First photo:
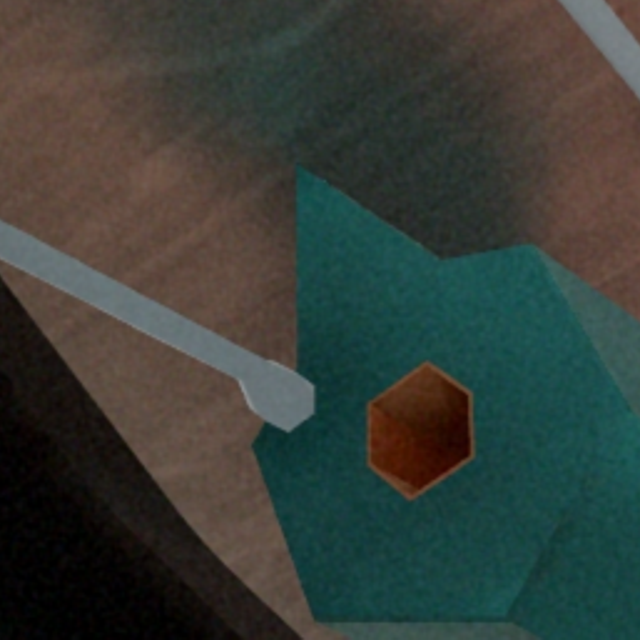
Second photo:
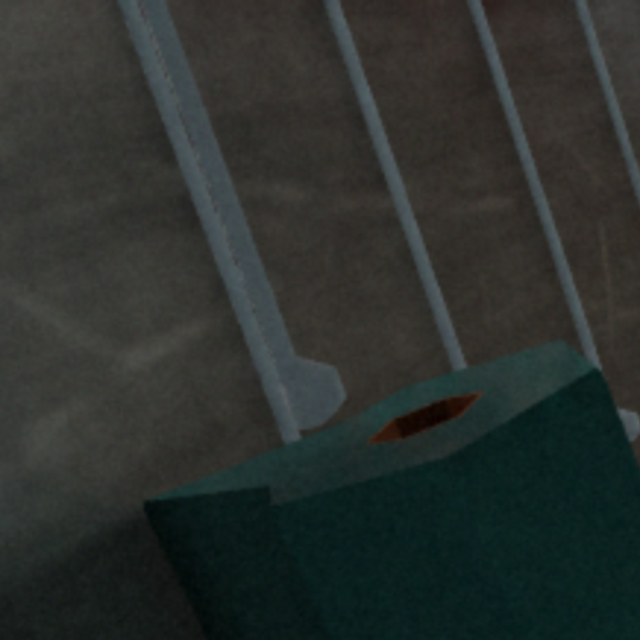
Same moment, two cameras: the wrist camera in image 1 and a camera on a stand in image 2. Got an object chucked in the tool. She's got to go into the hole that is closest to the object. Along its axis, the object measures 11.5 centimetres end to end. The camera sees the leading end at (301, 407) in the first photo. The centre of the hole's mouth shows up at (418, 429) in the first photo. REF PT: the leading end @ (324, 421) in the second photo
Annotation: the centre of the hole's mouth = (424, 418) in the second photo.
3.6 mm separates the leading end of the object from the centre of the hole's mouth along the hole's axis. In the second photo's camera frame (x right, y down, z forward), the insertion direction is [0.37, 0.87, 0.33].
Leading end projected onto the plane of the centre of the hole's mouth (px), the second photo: (342, 462)
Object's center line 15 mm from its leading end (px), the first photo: (176, 342)
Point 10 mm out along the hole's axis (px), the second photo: (376, 305)
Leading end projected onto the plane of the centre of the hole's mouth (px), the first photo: (331, 424)

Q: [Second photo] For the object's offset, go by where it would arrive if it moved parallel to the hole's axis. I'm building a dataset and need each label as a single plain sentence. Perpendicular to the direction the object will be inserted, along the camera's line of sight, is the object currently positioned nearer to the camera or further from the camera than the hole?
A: It is positioned nearer to the camera.

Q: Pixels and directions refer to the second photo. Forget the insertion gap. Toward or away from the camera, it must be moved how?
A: Away from the camera

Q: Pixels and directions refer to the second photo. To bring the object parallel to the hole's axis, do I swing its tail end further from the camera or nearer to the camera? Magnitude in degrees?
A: Further, 2°

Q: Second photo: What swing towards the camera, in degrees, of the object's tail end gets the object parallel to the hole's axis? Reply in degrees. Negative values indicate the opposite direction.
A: -2
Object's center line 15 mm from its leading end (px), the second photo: (257, 241)

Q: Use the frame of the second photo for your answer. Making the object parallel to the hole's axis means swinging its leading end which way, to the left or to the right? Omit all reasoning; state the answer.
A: Right

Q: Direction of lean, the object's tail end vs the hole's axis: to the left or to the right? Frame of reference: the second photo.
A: Right
